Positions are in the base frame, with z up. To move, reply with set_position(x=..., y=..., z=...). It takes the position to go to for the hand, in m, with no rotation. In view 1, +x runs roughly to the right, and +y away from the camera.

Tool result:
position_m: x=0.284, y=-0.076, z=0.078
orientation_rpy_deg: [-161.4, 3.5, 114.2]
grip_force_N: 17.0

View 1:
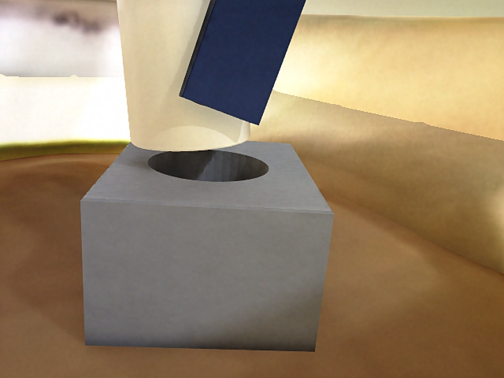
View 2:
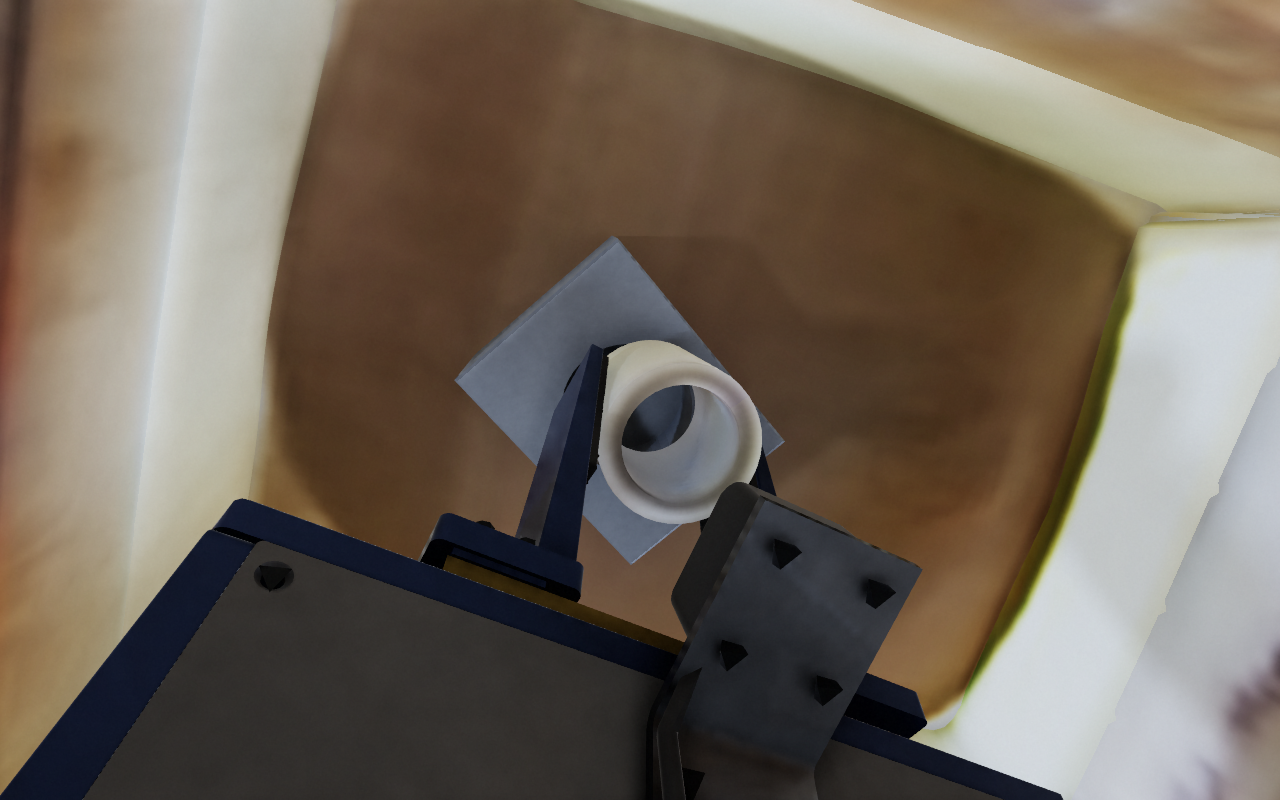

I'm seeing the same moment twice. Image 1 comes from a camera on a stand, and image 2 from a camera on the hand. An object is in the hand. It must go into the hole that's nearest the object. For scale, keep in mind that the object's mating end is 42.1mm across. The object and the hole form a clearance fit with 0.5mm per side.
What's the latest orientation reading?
[-161.4, 3.5, 114.2]
